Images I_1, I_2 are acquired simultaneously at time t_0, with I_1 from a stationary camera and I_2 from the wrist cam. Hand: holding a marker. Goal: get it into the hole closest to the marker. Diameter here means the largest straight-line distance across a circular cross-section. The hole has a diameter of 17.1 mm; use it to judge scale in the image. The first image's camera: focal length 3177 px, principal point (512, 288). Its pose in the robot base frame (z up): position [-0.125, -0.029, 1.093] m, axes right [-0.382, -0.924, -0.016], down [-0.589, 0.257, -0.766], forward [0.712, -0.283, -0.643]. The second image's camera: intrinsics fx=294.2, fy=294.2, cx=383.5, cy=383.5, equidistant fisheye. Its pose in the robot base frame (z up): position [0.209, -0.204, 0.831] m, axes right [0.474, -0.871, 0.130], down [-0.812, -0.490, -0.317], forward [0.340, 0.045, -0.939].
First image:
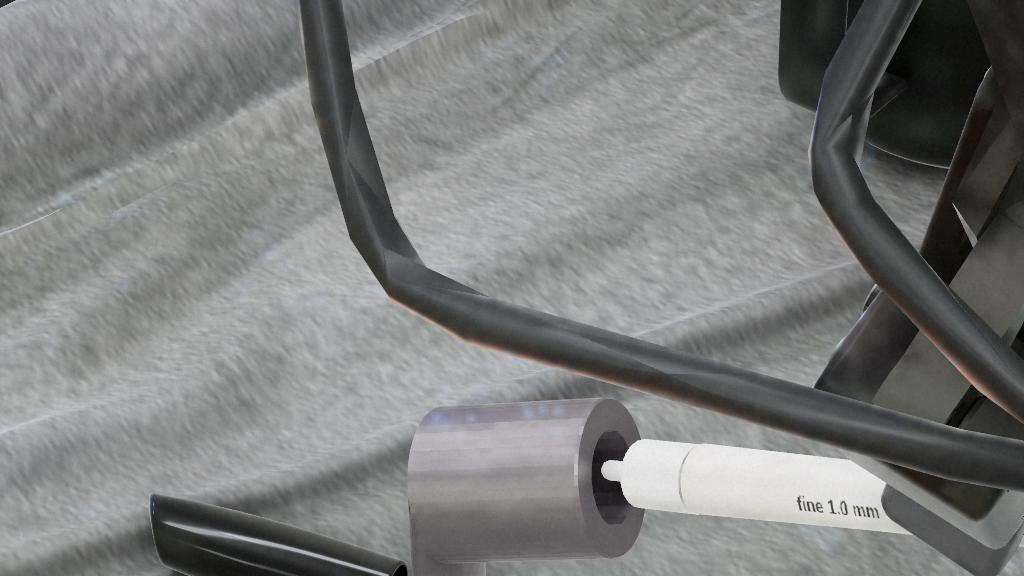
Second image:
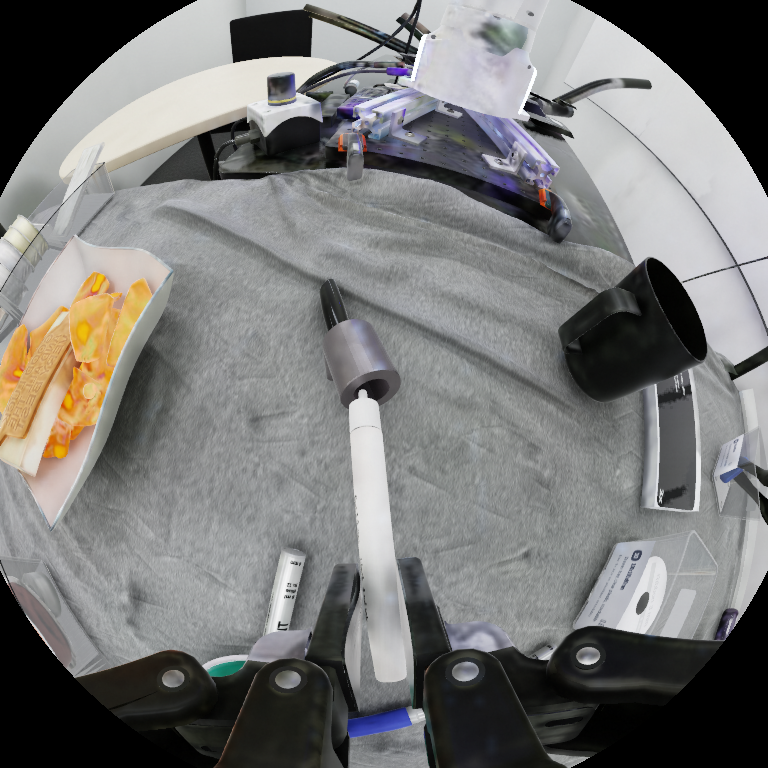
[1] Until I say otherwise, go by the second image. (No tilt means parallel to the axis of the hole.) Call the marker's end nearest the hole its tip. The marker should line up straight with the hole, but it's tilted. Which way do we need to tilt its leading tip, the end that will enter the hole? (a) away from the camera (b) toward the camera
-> b
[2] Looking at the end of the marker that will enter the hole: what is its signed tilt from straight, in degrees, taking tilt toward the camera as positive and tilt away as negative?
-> -7°
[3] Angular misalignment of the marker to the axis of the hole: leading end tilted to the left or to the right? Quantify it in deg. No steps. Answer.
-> Right, 14 degrees
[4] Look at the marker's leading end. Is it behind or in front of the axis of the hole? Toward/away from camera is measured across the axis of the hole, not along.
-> In front
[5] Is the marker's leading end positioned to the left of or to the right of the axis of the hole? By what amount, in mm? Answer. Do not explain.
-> Left, 3.2 mm
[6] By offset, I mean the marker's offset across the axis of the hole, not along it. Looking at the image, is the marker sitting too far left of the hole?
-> Yes
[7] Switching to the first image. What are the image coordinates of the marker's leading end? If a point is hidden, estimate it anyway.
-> (603, 469)
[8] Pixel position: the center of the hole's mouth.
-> (613, 477)
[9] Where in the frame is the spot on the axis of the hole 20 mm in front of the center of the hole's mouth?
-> (717, 473)
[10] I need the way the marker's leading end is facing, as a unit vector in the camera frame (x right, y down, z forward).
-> [-0.75, -0.04, 0.66]
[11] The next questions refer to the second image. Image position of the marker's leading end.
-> (362, 390)
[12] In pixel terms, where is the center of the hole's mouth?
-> (371, 391)
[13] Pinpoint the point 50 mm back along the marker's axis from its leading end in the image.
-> (372, 507)
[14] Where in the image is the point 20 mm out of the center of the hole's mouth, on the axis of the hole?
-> (388, 429)
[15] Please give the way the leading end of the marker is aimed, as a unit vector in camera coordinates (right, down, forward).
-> [-0.10, -0.76, 0.65]
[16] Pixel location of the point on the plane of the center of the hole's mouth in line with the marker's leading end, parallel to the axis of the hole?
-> (361, 387)
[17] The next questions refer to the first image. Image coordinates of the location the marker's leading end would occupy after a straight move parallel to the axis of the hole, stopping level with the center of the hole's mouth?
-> (595, 469)
